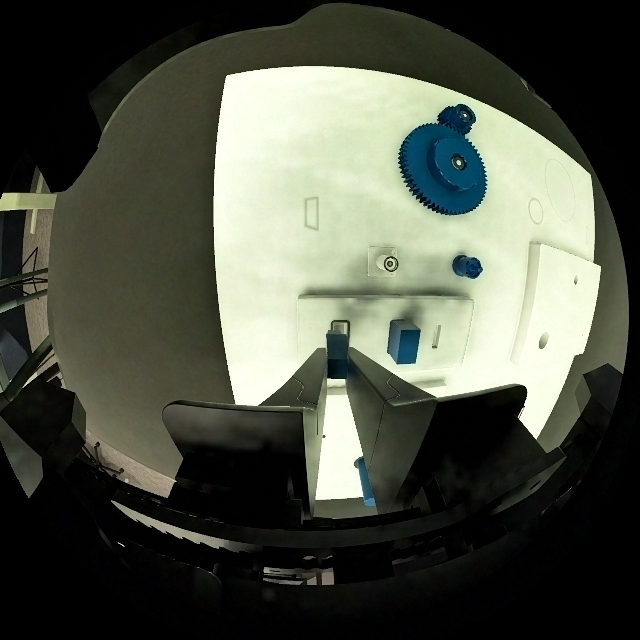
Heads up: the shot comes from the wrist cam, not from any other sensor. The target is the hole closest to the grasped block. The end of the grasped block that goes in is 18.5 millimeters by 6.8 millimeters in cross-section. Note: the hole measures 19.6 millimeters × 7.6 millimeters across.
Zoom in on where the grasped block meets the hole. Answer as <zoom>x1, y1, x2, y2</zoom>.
<zoom>270, 290, 370, 390</zoom>
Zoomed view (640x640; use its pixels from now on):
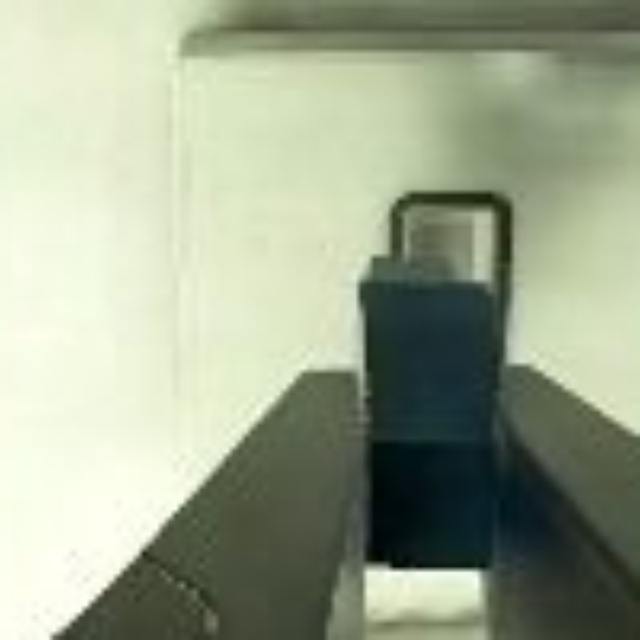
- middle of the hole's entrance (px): (448, 312)
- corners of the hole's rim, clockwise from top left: (409, 212), (493, 211), (485, 406), (405, 408)
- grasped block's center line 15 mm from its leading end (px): (419, 440)
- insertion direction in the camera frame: [-0.03, -0.30, 0.95]
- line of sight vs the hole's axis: 23°
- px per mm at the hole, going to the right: 10.8
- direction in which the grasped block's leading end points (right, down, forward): [-0.03, -0.28, 0.96]
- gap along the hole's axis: 14.7 mm
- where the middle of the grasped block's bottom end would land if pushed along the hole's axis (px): (390, 296)
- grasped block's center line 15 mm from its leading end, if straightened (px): (419, 445)
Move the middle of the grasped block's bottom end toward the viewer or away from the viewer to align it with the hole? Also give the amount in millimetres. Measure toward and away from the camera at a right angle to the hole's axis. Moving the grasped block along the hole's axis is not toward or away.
2.9 mm away
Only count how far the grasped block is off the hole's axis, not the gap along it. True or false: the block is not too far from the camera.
True
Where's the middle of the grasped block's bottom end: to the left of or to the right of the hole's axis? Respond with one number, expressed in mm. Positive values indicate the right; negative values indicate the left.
-4.9
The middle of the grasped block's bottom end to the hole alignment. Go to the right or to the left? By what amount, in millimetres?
4.9 mm right
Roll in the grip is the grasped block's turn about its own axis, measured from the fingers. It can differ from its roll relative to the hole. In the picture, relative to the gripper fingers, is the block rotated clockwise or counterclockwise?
It's rotated clockwise.
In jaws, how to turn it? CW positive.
-3°
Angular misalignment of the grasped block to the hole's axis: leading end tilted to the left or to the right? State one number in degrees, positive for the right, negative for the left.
0
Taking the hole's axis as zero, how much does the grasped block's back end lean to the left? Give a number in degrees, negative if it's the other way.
0
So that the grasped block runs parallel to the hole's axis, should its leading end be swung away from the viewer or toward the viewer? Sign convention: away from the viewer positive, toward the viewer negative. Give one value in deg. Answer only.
-2
